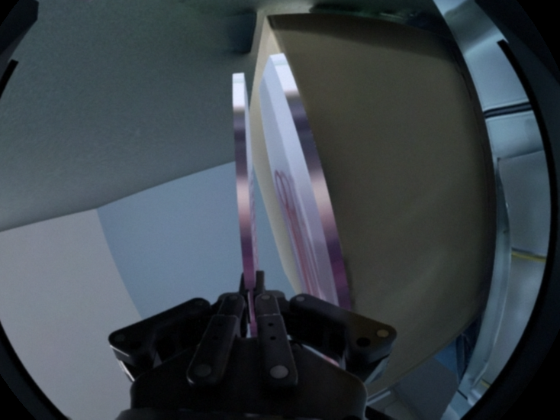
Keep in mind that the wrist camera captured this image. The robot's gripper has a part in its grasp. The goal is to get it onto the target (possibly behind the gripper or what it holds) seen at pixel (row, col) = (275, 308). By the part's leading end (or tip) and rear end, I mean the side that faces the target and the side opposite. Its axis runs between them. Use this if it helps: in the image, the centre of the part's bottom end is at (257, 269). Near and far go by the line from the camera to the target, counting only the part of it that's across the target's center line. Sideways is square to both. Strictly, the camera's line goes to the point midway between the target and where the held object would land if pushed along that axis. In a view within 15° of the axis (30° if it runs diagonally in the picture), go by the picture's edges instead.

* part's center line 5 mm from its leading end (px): (251, 269)
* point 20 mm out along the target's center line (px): (285, 283)
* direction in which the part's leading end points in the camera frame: [1.00, -0.06, 0.03]
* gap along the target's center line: 38.1 mm
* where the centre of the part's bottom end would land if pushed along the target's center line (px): (298, 256)
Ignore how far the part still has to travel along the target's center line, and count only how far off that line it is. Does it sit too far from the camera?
Yes.
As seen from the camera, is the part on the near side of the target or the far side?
far
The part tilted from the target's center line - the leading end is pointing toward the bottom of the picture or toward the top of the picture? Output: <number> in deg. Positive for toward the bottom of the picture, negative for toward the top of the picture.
14
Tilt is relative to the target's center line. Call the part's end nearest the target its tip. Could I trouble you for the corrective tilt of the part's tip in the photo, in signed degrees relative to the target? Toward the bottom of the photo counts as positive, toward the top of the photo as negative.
-14°
